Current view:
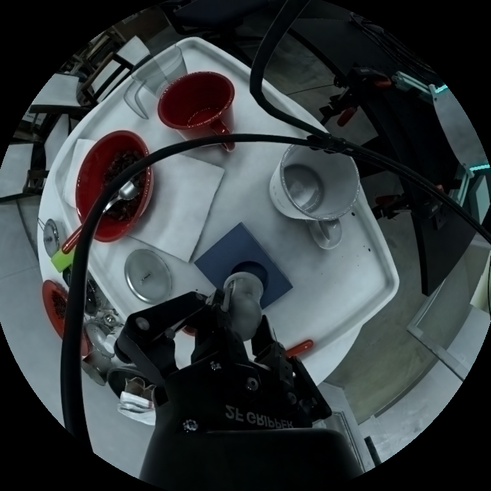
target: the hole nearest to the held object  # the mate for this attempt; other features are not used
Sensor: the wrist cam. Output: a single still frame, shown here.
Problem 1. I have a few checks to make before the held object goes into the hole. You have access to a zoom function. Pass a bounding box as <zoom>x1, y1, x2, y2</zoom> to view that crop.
<zoom>190, 230, 310, 350</zoom>
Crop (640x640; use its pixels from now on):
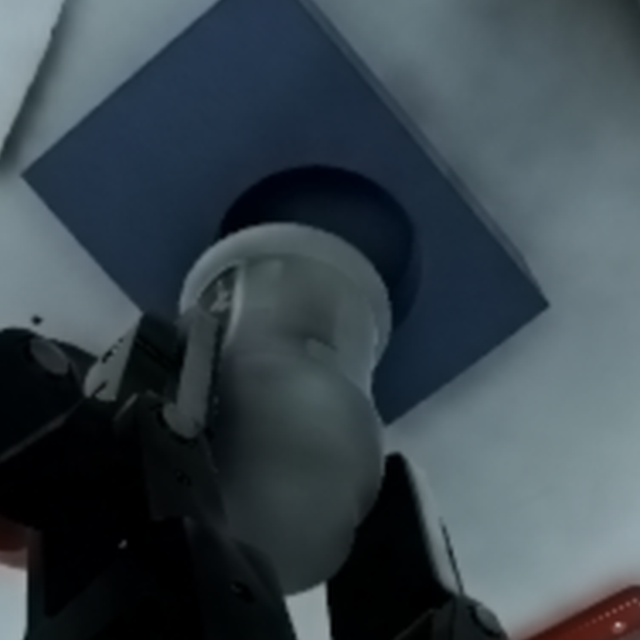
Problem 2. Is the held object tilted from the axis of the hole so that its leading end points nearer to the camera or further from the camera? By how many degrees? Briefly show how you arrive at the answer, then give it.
Leading end at [284, 316]
50 mm back along its center line: [268, 463]
If it were straight, that would be at [270, 436]
The difference has a component of 28.2 px further from the camera
At about 5.05 px/mm, that's 28.2 / 5.05 = 5.6 mm
Its rear end leans asin(5.6 / 50) = 6° that way, so its leading end points nearer to the camera
Answer: 6 degrees nearer
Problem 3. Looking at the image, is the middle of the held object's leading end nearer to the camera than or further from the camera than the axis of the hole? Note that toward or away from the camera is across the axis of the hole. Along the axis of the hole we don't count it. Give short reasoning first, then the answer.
Leading end at [284, 316], hole at [316, 268]
Gap along the axis ≈ 21.5 mm
Pushed straight in, it lands at [289, 280]
Its miss has a component of 13.7 px further from the camera
Scale that way ≈ 3.99 px/mm
Offset = 13.7 / 3.99 = 3.4 mm
Answer: Further
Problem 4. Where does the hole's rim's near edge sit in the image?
[324, 165]
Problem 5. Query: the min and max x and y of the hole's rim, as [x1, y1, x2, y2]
[210, 166, 421, 363]
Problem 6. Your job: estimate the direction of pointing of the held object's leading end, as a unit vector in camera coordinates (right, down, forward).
[0.04, -0.27, 0.96]
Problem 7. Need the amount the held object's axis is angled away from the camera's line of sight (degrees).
30
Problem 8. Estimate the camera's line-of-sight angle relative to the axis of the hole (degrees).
21
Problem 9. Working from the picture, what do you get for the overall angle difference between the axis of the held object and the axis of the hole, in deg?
6
